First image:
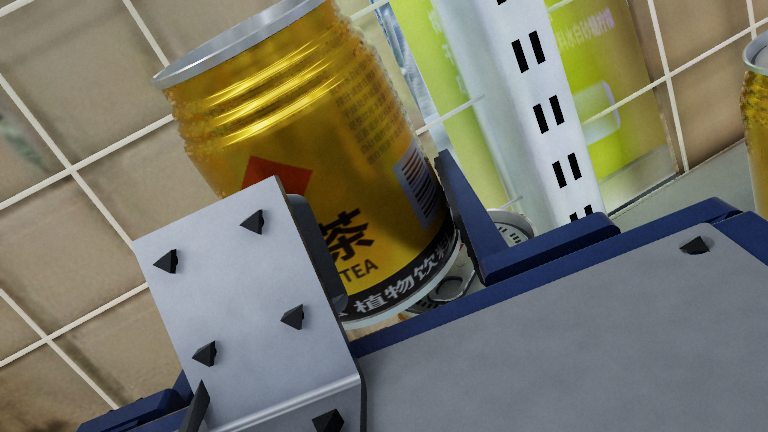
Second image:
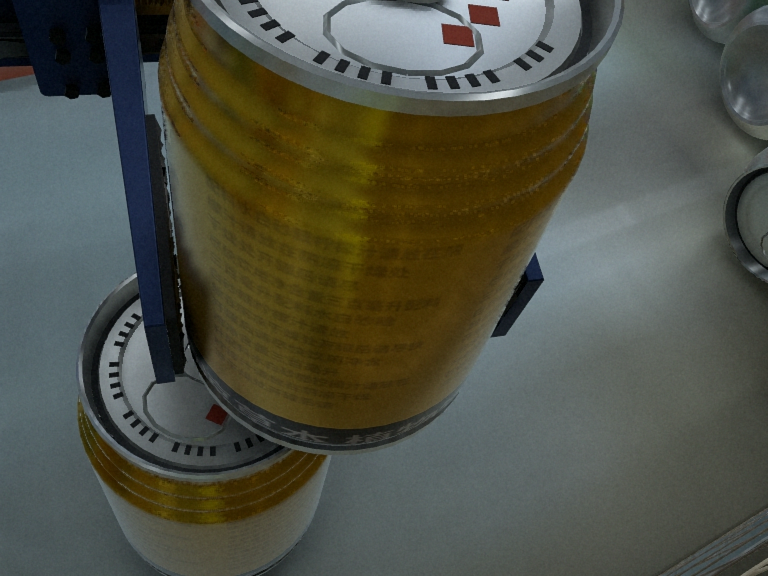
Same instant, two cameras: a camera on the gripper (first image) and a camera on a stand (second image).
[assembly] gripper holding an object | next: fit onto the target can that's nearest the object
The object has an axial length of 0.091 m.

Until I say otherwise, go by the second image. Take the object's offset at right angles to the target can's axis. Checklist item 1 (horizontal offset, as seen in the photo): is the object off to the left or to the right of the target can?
Right
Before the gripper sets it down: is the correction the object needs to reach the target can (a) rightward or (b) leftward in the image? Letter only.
b
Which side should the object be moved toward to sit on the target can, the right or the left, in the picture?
left
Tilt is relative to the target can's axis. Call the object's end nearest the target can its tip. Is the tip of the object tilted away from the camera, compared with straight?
No
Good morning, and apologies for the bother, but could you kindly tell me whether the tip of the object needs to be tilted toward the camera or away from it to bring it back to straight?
Away
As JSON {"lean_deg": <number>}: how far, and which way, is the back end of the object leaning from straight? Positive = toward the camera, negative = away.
{"lean_deg": -2}
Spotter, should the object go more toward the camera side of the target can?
Yes
